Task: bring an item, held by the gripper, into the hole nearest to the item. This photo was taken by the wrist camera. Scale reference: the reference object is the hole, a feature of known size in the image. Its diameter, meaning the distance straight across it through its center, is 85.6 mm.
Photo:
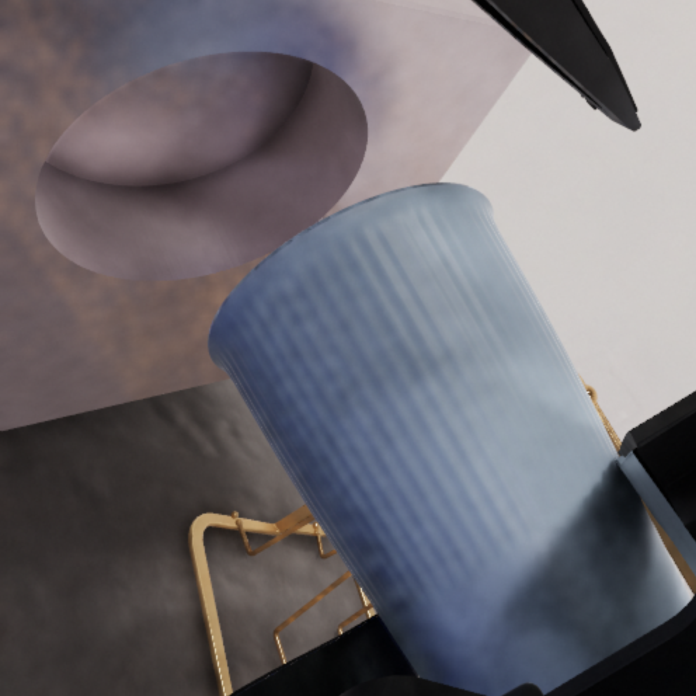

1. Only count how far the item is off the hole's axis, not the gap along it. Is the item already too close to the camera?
No

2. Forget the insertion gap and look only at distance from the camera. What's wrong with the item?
Too far from the camera.

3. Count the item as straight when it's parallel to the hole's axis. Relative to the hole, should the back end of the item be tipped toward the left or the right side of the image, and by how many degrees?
Toward the left side, 1.7 degrees

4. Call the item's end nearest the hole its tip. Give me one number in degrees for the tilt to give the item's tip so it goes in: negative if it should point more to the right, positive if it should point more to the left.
-1.7°

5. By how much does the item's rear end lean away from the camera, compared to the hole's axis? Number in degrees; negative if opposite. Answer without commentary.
1.2

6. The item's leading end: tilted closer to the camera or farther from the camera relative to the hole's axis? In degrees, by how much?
1.2° closer
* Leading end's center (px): (359, 286)
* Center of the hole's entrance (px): (220, 183)
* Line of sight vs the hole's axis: 52.6°
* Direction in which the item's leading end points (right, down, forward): [-0.51, -0.79, 0.35]
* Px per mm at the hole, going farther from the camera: 2.4
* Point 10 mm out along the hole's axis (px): (234, 211)
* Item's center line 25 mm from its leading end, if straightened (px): (400, 363)
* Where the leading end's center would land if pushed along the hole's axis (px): (306, 187)
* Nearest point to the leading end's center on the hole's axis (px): (273, 293)
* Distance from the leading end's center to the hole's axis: 27 mm
